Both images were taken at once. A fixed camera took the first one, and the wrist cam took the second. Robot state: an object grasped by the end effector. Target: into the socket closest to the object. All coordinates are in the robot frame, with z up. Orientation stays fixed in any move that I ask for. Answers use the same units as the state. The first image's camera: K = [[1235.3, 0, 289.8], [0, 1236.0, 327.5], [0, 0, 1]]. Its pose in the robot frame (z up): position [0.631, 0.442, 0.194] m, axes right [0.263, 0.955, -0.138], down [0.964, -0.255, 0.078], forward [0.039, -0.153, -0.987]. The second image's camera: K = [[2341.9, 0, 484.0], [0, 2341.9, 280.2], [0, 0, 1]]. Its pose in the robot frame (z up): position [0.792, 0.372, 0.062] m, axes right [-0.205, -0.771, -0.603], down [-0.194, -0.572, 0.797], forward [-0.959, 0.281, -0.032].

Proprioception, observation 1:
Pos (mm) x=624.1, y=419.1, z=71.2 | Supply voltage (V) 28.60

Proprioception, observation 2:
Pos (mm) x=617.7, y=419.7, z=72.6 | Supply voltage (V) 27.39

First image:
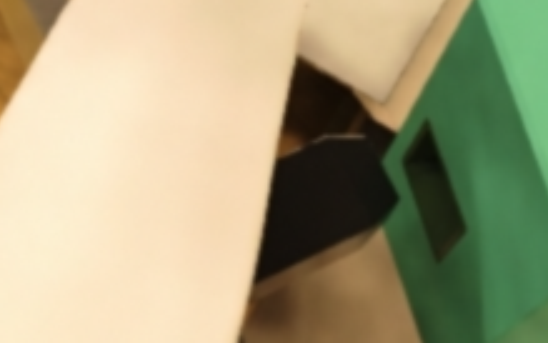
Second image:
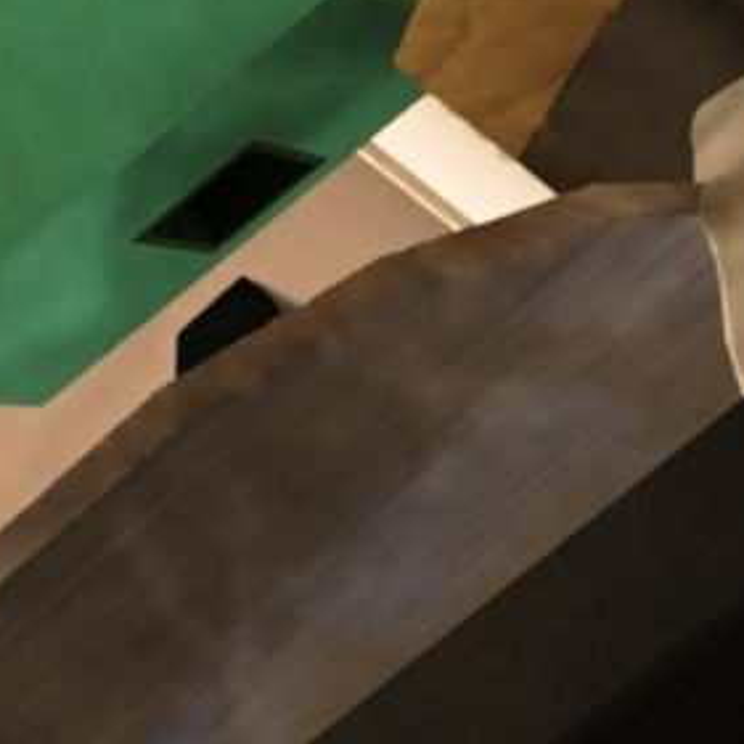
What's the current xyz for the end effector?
x=617.7, y=419.7, z=72.6
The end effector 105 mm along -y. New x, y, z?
x=617.7, y=314.7, z=72.6
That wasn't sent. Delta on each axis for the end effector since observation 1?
x=-6.4, y=0.6, z=1.4
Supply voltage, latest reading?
27.39 V
